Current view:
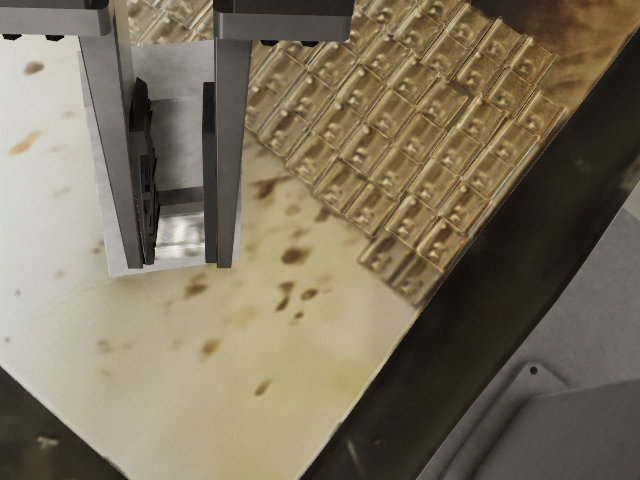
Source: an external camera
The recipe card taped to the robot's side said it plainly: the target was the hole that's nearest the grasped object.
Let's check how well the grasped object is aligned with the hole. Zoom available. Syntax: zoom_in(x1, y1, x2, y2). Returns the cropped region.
zoom_in(120, 140, 250, 270)
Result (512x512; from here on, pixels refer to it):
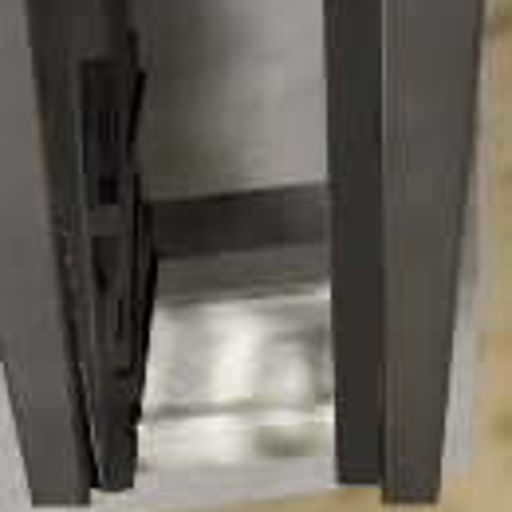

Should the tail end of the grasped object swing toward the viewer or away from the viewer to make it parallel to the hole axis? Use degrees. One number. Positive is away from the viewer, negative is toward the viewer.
+2.3

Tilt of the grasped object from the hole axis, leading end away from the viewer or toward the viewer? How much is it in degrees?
away, 2.3°

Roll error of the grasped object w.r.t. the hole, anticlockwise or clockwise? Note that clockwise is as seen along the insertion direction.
anticlockwise

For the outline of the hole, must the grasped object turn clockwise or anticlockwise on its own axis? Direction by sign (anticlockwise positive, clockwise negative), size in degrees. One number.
-8.5

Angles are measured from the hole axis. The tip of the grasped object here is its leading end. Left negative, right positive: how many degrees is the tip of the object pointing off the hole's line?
10.2°

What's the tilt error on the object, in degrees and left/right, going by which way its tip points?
10.2° right

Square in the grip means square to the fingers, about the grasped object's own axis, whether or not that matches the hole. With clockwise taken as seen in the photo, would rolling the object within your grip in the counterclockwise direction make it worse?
Yes

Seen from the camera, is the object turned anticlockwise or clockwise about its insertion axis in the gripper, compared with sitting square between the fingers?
Anticlockwise
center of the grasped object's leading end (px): [242, 306]
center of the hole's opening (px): [225, 223]
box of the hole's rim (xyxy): [98, 178, 347, 268]
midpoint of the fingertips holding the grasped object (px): [240, 386]
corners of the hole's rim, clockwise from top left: [98, 208], [346, 178], [347, 238], [103, 268]
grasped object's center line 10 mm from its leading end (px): [237, 414]
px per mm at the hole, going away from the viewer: 9.5
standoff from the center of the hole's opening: 8 mm
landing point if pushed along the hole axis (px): [226, 224]
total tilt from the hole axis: 10.4°
